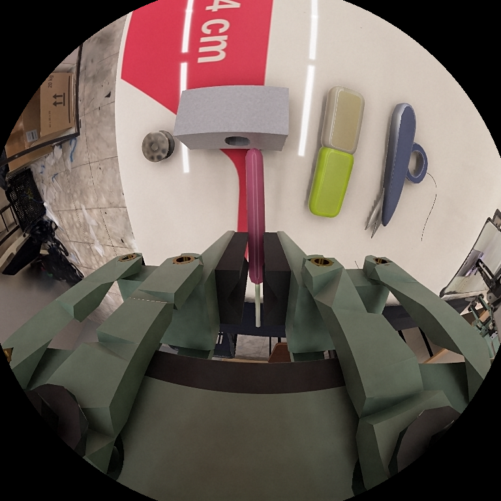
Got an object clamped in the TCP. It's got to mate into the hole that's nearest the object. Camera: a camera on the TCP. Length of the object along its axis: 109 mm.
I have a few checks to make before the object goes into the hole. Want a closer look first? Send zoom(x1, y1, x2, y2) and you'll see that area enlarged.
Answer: zoom(200, 110, 310, 220)
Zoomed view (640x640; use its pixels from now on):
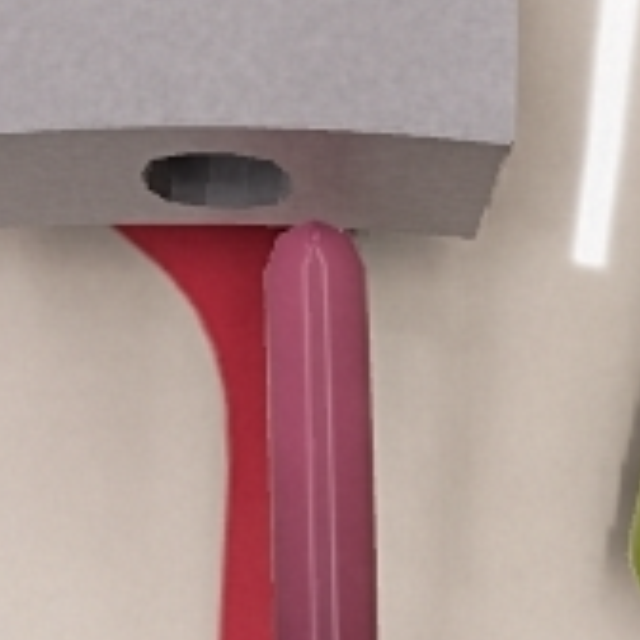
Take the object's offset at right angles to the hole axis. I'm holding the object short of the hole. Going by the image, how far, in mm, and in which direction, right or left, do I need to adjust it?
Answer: 10 mm, left
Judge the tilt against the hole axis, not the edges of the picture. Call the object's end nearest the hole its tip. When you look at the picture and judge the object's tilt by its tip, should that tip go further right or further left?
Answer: The tip should go further right.
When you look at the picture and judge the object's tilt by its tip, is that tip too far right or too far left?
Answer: The tip is too far left.
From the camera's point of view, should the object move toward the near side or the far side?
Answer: Toward the far side.
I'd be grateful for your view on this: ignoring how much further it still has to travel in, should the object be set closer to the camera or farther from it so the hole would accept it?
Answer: farther
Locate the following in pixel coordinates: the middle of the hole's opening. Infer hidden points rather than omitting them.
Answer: (217, 182)
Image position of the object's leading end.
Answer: (314, 224)
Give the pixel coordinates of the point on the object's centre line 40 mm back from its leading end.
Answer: (326, 621)
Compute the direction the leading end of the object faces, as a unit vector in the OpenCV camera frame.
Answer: [-0.03, -0.98, -0.17]
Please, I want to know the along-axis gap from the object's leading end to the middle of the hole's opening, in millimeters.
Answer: 6 mm
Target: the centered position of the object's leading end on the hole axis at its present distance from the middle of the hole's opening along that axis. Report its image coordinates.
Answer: (213, 231)
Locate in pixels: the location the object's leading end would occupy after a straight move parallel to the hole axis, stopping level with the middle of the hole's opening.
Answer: (318, 173)
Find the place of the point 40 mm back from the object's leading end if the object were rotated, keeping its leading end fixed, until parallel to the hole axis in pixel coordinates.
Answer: (288, 620)
